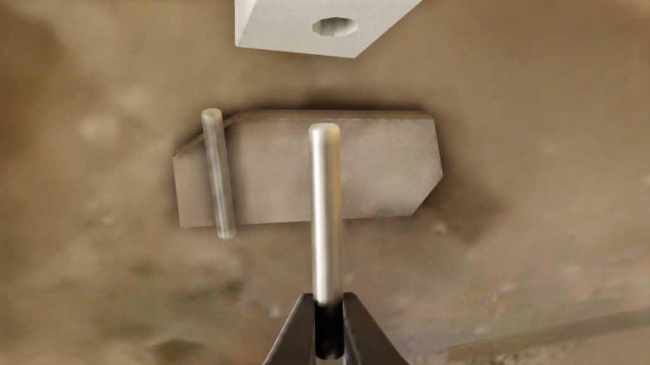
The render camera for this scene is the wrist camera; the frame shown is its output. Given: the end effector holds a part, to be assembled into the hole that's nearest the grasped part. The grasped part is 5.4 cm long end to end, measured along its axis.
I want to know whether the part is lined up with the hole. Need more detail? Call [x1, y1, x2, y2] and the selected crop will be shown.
[130, 0, 470, 340]
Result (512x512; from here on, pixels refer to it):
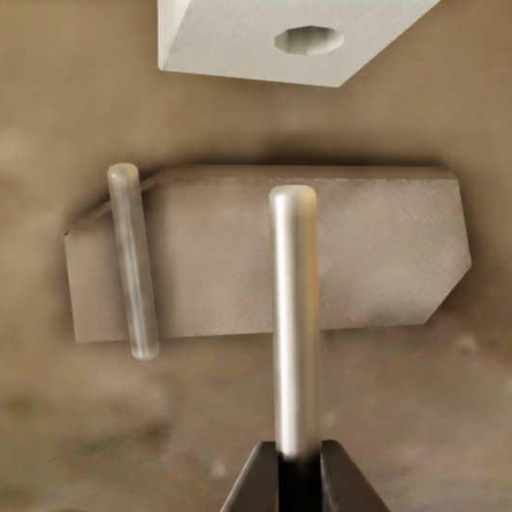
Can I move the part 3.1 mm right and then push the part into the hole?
No. Tilt the part's rear end 8° closer to the camera, pivoting on its leading end. Then make that move, and push it straight in.
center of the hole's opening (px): [308, 41]
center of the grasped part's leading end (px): [292, 186]
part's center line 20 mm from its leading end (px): [295, 318]
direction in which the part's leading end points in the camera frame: [-0.02, -1.00, -0.06]
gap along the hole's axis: 22.8 mm
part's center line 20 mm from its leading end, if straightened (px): [295, 319]
